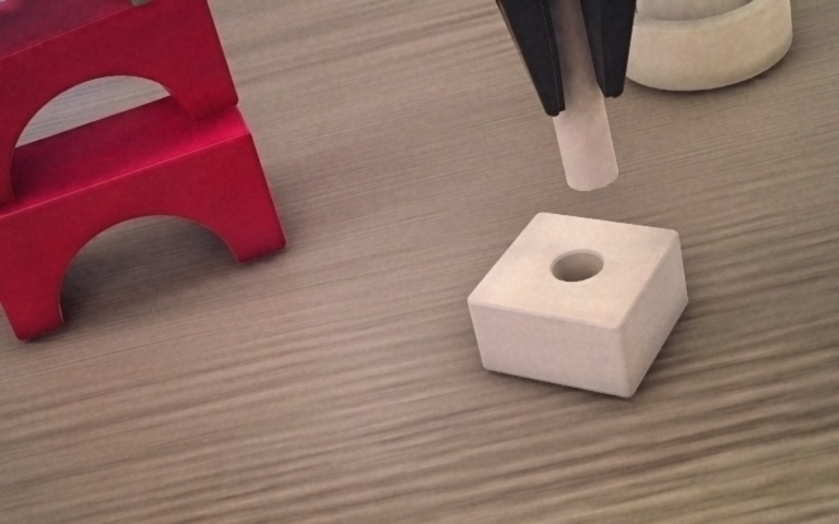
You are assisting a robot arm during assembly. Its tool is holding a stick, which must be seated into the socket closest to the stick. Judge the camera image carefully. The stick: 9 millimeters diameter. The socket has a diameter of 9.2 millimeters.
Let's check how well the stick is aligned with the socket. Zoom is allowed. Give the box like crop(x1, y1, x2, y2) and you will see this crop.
crop(370, 0, 770, 400)
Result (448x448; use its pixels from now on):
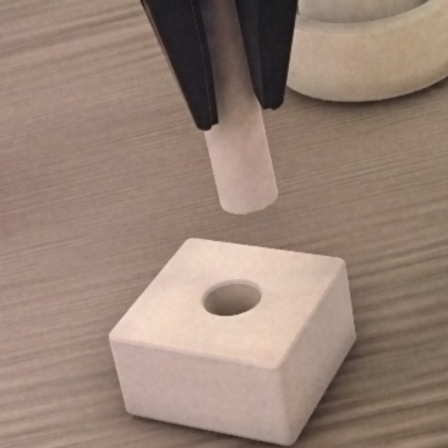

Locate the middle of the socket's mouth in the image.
(231, 295)

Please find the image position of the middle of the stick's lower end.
(249, 201)

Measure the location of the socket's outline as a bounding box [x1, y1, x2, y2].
[202, 278, 260, 313]

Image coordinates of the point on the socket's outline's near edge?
(234, 313)

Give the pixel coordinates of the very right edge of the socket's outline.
(260, 290)

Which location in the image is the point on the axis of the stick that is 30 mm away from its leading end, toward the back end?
(210, 21)

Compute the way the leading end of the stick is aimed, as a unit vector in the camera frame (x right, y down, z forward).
[0.24, 0.85, 0.46]

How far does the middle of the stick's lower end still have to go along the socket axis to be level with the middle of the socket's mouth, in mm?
17 mm

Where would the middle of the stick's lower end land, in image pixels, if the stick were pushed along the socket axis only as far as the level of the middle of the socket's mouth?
(264, 287)

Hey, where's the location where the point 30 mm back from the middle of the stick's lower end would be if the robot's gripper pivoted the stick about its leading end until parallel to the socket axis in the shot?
(219, 28)

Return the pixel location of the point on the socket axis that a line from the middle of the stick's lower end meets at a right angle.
(215, 209)

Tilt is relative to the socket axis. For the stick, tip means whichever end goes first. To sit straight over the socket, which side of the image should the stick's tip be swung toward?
Left

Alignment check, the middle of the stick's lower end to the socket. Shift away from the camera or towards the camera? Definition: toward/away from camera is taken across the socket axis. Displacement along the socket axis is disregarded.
towards

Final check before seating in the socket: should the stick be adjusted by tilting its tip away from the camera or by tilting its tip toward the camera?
It should be adjusted by tilting its tip 6° away from the camera.

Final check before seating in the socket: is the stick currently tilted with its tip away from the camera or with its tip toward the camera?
It is tilted with its tip 6° toward the camera.
